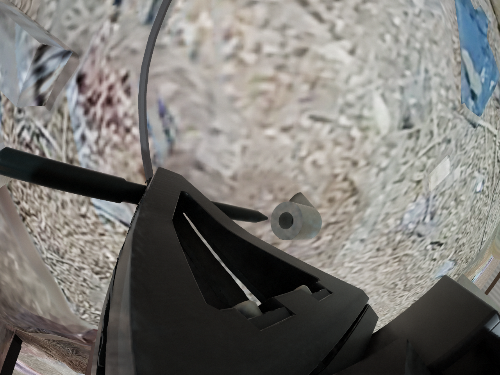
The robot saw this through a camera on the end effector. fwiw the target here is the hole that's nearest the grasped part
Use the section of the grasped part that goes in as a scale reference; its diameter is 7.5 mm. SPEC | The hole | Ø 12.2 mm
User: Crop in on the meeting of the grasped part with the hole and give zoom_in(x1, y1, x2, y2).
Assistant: zoom_in(220, 170, 320, 270)
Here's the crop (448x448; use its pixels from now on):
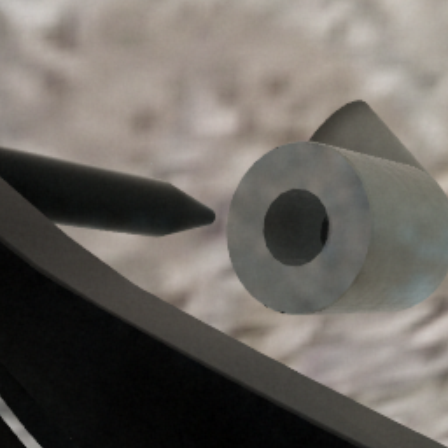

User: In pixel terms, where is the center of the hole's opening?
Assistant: (295, 227)

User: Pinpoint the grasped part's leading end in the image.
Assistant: (216, 217)

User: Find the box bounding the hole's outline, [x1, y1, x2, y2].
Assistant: [263, 188, 328, 266]

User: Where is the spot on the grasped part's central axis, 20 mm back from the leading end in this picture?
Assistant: (128, 203)

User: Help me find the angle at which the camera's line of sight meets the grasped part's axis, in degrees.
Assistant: 33.5 degrees

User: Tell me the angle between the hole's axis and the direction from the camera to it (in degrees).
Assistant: 32.9 degrees

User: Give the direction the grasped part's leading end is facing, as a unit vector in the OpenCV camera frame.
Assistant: [0.61, 0.20, 0.76]

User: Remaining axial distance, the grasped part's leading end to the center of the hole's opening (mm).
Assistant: 20.6 mm

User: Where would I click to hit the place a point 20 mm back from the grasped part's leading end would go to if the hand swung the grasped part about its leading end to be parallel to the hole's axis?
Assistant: (118, 205)

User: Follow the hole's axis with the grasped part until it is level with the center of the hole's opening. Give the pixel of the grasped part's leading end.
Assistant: (295, 227)

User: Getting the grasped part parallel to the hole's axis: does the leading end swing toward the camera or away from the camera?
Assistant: Toward

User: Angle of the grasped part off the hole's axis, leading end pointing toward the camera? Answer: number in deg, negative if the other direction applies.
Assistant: -4.1

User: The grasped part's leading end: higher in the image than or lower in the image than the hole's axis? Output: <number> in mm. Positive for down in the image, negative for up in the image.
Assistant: -0.1

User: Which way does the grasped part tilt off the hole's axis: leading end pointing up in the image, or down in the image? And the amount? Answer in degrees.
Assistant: Down, 1.3 degrees

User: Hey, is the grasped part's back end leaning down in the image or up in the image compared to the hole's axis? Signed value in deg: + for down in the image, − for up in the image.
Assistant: -1.3
